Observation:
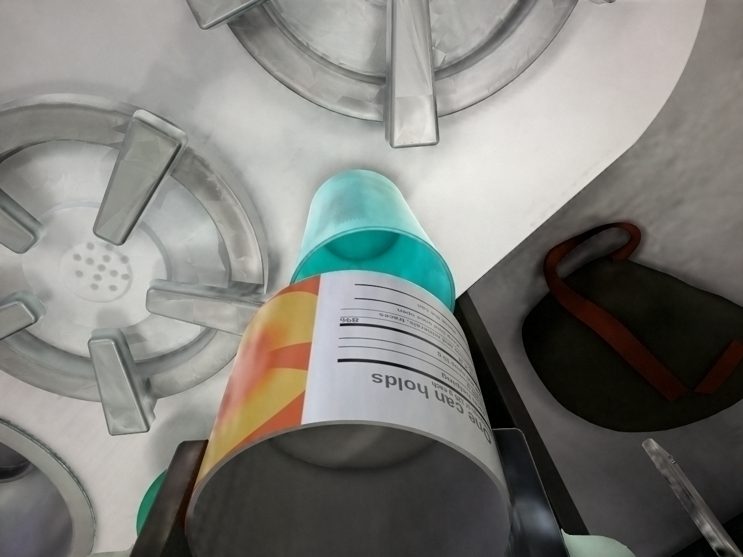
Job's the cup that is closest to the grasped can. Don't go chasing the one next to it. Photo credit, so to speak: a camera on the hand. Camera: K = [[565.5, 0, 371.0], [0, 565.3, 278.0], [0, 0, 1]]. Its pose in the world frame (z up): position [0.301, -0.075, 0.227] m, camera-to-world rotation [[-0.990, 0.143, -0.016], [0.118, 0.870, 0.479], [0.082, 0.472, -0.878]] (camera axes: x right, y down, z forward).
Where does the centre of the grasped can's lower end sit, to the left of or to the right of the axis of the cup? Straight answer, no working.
left
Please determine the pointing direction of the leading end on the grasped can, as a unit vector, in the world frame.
[-0.07, -0.01, -1.00]
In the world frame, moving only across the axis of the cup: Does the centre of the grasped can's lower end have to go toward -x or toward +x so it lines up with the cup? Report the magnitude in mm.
7.5 mm -x
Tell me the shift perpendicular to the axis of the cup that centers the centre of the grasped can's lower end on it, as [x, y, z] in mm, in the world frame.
[-7.5, -14.0, 0.0]
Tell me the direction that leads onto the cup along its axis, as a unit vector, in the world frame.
[0.00, 0.00, -1.00]
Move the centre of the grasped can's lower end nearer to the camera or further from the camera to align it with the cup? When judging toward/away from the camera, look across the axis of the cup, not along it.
nearer
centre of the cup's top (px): (372, 305)
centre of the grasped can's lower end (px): (354, 368)
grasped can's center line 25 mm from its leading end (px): (353, 432)
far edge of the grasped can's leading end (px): (366, 451)
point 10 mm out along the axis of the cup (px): (375, 324)
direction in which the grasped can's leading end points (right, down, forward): [-0.01, -0.49, 0.87]
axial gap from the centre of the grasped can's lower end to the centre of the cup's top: 9.6 mm
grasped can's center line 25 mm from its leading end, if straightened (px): (360, 431)
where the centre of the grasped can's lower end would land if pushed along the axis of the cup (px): (352, 348)
